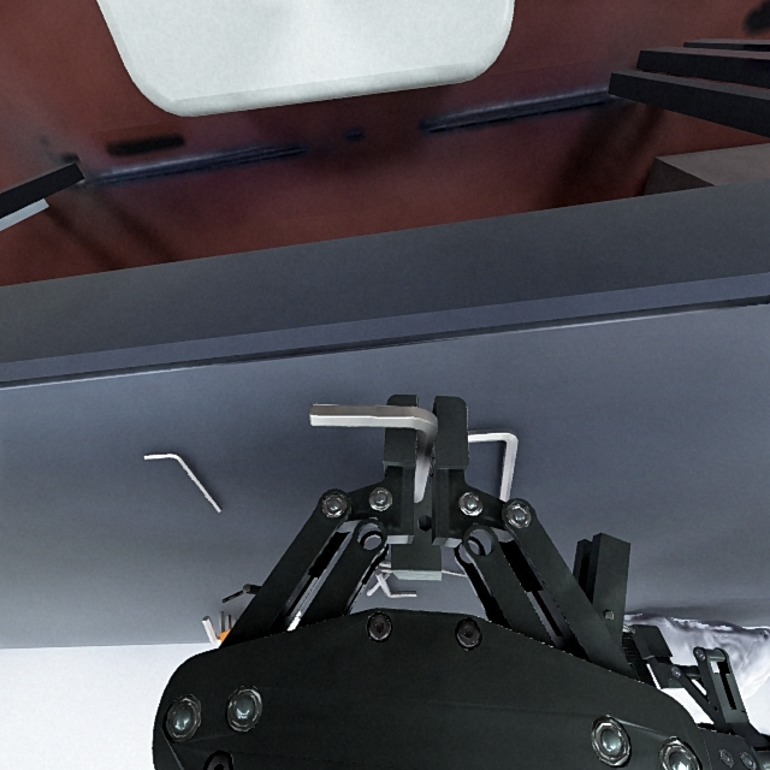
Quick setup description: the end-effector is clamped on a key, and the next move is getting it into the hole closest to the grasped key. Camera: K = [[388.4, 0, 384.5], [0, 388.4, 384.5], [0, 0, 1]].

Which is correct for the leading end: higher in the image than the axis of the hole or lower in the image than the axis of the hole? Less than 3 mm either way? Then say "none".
Higher

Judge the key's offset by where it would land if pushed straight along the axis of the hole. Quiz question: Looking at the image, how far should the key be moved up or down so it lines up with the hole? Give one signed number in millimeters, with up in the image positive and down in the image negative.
-4.0 mm

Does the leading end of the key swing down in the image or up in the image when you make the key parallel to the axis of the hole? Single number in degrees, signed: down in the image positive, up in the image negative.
1

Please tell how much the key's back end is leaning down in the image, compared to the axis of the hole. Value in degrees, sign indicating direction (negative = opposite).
1

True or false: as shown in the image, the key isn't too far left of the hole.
False
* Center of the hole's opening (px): [425, 522]
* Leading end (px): [416, 496]
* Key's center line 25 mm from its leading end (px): [419, 476]
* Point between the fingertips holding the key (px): [424, 408]

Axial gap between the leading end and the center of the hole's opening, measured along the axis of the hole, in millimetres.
Hard to tell when looking along the axis: about 25 to 44 mm. A look from the side would help.
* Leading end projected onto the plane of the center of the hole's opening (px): [419, 513]
